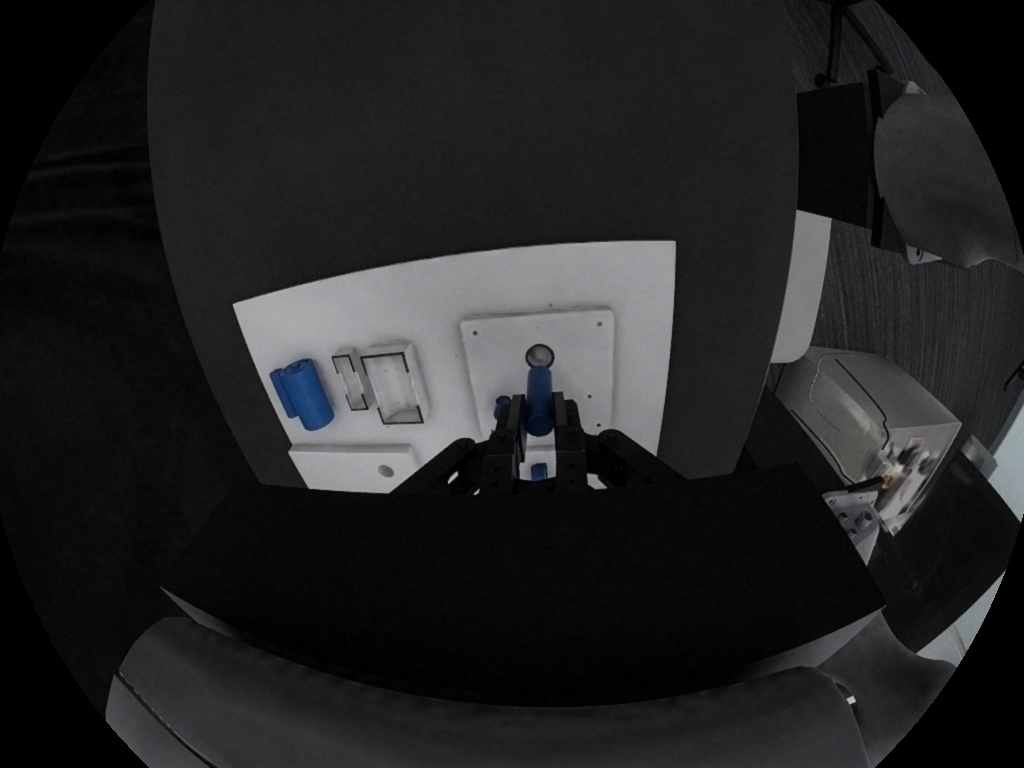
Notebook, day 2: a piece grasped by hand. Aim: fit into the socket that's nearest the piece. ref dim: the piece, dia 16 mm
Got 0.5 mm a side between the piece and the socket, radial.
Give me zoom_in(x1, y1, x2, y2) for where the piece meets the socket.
zoom_in(470, 300, 610, 440)
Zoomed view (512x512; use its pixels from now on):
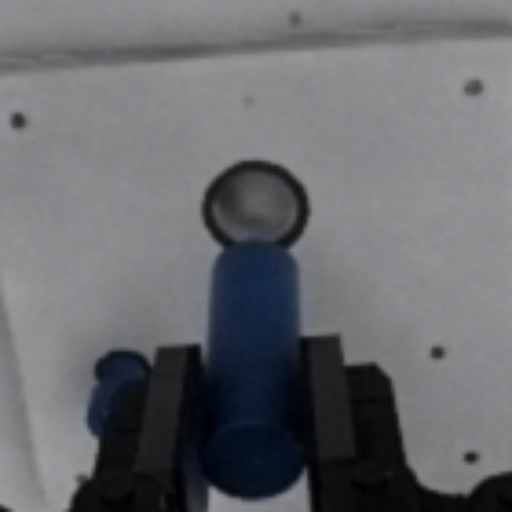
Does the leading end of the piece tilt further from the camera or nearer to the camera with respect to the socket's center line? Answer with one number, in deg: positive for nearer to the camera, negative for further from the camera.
4
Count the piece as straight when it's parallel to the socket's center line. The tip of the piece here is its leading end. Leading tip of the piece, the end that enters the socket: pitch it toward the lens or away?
Away
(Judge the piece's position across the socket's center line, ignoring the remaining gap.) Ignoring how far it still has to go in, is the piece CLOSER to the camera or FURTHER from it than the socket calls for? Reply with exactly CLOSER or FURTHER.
CLOSER
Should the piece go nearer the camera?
No
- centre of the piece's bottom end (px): (255, 275)
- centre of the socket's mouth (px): (255, 209)
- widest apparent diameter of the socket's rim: 84 px
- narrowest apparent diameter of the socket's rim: 74 px
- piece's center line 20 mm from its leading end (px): (254, 343)
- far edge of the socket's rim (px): (255, 247)
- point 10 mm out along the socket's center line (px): (255, 232)
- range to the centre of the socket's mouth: 27.1 cm
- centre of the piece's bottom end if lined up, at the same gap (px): (254, 300)
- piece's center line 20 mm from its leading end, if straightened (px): (254, 335)
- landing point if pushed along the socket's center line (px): (255, 186)
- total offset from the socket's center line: 5 mm
